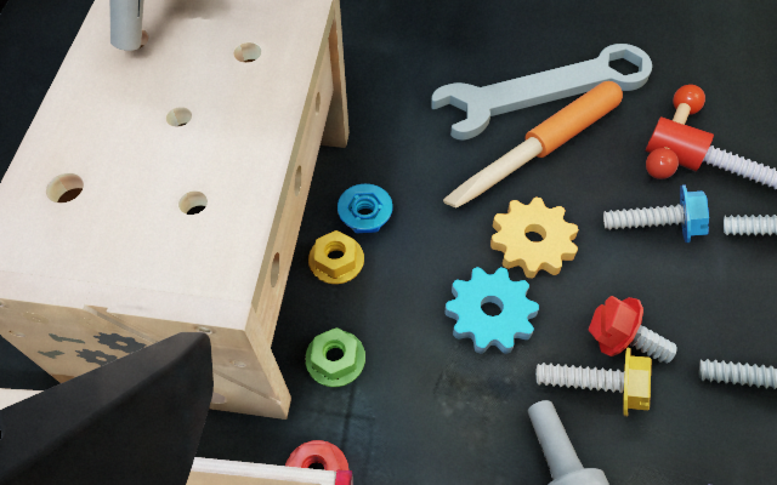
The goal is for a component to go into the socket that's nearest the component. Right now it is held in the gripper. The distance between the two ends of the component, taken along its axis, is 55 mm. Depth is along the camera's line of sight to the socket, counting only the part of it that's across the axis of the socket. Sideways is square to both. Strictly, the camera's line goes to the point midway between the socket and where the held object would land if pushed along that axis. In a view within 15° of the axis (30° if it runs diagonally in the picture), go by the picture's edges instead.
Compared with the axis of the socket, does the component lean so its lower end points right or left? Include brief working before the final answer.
Lower end at (125, 43)
20 mm back along its center line: (126, 5)
If it were straight, that would be at (112, 11)
The difference has a component of 16.0 px right
At about 2.19 px/mm, that's 16.0 / 2.19 = 7.3 mm
Its rear end leans asin(7.3 / 20) = 21° that way, so its lower end points left
Answer: Left

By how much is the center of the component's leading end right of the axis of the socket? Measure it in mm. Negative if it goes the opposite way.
-4.2

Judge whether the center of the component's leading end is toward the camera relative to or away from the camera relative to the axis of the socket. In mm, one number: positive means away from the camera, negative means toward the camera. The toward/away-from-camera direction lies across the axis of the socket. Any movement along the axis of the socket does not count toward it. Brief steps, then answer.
Lower end at (125, 43), socket at (132, 39)
Gap along the axis ≈ 11.1 mm
Pushed straight in, it lands at (132, 60)
Its miss has a component of 20.0 px toward the camera
Scale that way ≈ 1.38 px/mm
Offset = 20.0 / 1.38 = 14.5 mm
Answer: -14.5

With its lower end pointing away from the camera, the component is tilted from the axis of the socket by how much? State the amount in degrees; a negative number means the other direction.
-9
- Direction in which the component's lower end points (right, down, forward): [-0.26, 0.73, 0.64]
